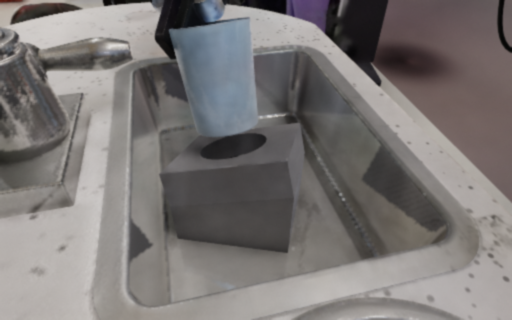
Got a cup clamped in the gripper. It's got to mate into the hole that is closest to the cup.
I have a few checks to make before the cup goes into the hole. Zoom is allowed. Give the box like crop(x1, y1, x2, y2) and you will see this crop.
crop(110, 0, 320, 210)
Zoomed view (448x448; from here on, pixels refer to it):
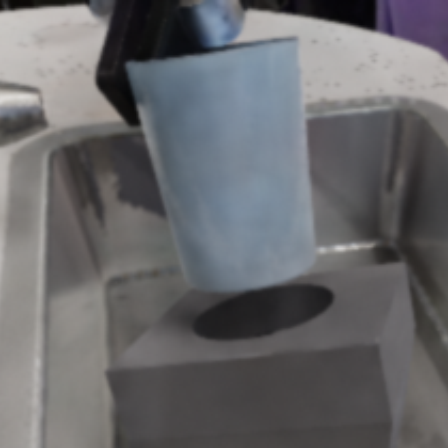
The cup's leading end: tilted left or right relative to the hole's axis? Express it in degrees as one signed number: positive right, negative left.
-3.6
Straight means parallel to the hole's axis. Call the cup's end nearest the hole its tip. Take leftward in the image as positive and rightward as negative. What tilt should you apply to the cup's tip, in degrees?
-3.6°
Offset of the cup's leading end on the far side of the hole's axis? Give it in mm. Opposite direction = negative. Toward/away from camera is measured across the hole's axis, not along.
0.4
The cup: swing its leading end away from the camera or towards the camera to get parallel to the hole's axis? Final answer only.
Towards
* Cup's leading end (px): [251, 269]
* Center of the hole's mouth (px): [263, 310]
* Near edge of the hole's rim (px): [269, 334]
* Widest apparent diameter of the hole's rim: 145 px
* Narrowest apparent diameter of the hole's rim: 46 px
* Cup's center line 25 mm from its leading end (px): [237, 191]
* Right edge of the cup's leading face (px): [316, 258]
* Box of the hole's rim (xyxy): [192, 284, 334, 340]
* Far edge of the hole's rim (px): [257, 289]
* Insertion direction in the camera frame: [0.20, 0.91, 0.37]
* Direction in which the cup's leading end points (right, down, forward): [0.13, 0.90, 0.41]
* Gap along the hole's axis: 13.9 mm
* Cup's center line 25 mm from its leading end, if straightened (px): [232, 191]
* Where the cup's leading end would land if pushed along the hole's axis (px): [261, 310]
